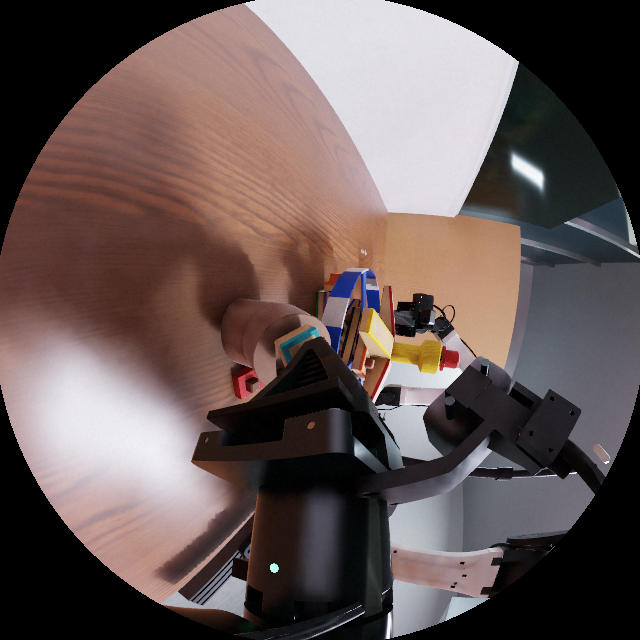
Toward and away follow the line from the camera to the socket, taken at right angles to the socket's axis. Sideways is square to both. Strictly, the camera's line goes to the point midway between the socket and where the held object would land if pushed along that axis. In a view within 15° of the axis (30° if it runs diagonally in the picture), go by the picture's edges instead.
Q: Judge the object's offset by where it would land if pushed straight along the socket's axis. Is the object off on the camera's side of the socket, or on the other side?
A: the camera's side
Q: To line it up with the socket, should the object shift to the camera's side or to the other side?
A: the other side
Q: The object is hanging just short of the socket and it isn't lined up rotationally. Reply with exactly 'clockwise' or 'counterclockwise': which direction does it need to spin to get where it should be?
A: clockwise
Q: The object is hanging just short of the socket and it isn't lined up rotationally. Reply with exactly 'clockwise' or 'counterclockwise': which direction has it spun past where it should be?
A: counterclockwise
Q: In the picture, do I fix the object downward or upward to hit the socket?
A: Fix it downward in the picture.
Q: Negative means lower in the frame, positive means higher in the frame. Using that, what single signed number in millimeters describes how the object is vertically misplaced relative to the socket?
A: +6 mm
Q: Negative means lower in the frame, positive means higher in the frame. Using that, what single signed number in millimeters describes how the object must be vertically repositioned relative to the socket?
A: -6 mm
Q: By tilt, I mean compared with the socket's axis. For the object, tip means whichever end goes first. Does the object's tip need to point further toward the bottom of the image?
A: No
